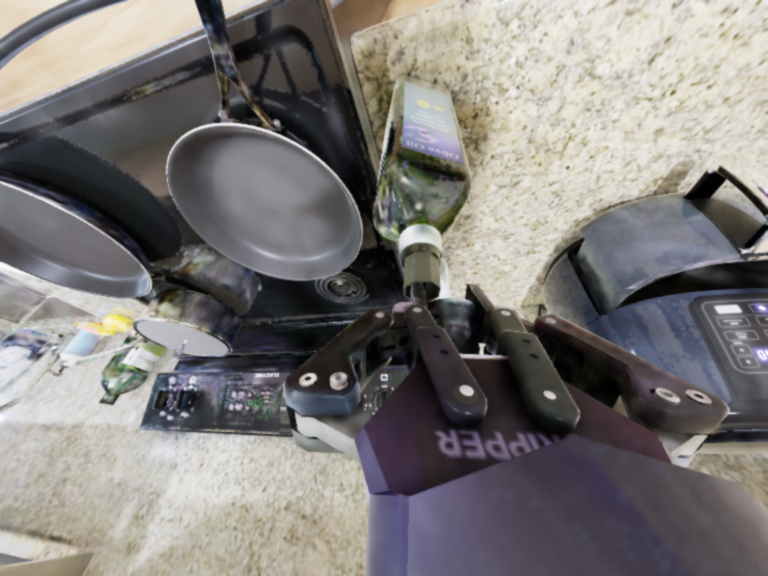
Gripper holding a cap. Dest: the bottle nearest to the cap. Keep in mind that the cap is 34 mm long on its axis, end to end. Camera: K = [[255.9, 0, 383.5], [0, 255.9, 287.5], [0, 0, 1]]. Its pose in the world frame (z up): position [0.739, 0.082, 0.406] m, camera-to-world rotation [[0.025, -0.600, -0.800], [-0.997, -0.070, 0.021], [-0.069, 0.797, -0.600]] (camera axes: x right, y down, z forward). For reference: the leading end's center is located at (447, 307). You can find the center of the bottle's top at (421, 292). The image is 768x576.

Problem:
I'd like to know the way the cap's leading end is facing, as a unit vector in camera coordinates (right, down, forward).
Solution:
[0.04, -0.90, 0.43]
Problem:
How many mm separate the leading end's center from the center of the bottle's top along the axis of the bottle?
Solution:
14.8 mm
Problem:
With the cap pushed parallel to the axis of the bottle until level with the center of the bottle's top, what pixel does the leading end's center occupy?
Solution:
(446, 288)
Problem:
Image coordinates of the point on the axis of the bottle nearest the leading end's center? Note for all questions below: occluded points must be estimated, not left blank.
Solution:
(421, 311)
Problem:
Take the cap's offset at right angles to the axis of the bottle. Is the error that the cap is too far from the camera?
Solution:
No
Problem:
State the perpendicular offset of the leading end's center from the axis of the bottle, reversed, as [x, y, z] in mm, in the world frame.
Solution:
[-6.0, 14.9, 0.0]
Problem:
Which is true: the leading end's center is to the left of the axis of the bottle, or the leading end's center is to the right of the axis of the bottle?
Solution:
right
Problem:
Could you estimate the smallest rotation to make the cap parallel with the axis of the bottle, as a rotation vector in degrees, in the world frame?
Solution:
[-2, 11, 0]
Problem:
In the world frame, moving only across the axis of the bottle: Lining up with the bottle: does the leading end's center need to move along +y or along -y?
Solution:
+y
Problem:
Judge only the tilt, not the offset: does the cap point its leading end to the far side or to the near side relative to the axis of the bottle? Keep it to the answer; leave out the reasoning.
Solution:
near side
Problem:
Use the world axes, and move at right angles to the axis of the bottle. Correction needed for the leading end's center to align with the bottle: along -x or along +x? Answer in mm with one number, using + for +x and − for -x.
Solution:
-6.0
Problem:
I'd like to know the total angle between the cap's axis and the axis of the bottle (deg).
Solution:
12°
